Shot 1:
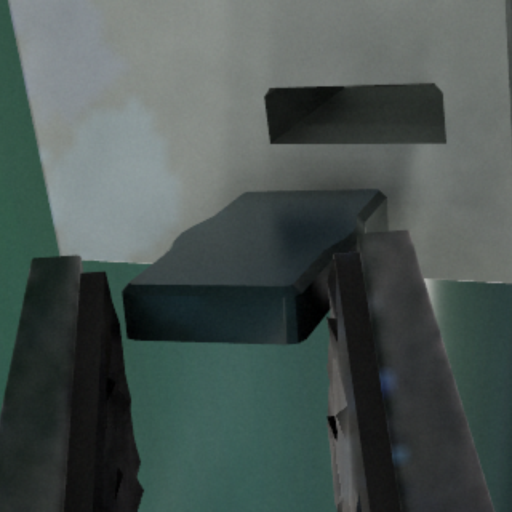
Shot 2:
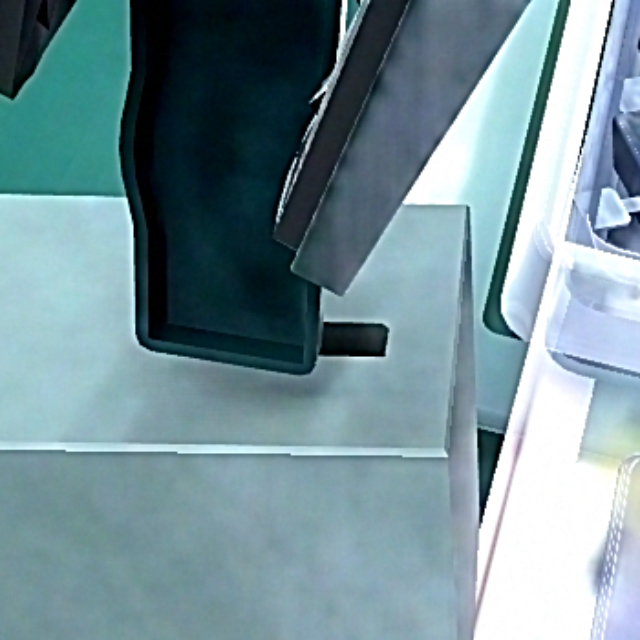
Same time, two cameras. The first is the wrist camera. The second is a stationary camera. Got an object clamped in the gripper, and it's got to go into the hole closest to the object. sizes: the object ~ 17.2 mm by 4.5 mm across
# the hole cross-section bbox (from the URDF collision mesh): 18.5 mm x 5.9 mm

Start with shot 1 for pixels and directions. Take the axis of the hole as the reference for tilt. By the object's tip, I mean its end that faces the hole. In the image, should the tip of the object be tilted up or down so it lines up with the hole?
up
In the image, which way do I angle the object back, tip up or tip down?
Tip up
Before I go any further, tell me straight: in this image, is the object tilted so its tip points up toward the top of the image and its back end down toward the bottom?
No
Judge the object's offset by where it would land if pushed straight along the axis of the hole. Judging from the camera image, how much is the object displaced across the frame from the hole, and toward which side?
1.5 mm toward the left
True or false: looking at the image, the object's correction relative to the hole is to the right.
True
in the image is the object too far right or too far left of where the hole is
too far left
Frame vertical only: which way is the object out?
Toward the bottom
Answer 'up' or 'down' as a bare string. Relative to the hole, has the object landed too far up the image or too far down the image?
down
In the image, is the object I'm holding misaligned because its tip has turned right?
No
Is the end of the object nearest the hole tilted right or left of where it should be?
left
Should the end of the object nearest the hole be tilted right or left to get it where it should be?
right
